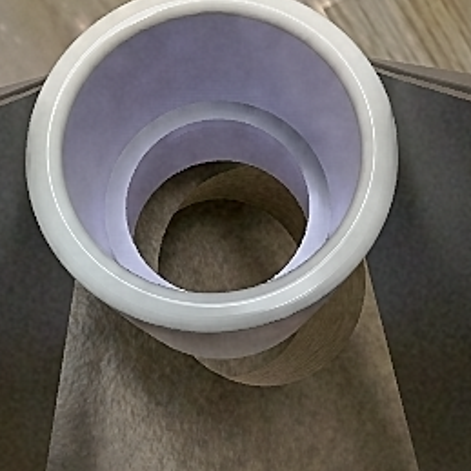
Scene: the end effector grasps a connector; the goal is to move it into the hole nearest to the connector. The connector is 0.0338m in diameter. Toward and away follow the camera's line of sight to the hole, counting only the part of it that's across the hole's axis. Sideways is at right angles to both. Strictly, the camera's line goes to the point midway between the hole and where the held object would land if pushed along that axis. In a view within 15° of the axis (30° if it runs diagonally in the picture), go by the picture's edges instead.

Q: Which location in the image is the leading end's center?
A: (221, 245)
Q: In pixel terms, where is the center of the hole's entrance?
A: (265, 271)
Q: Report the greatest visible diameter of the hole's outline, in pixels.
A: 221 px
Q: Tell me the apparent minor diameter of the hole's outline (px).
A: 206 px
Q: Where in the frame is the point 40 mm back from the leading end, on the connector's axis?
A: (212, 153)
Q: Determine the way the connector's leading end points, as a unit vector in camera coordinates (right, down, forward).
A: [0.02, 0.31, 0.95]
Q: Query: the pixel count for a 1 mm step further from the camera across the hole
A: 5.9
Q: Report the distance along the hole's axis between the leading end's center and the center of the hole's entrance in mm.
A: 5 mm
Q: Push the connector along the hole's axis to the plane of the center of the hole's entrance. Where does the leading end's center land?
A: (214, 249)
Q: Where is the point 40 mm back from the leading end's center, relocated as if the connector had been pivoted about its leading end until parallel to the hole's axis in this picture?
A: (324, 187)
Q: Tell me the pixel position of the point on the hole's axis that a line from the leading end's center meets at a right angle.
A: (274, 268)
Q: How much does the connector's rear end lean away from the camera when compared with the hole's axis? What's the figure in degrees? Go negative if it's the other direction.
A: -12
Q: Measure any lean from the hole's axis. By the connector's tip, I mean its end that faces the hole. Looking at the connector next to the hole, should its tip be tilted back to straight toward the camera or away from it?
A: Its tip should be tilted back toward the camera.
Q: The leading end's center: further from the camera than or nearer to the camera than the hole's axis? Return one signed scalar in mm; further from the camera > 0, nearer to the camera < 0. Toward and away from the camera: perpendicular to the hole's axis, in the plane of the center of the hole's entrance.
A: -6
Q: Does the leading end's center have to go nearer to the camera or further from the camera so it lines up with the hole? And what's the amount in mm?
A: Further, 6 mm
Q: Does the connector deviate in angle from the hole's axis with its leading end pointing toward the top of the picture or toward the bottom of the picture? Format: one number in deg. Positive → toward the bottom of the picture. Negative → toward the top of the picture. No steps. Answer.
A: 10
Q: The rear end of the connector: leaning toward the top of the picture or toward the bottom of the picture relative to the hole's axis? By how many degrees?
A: Up, 10°
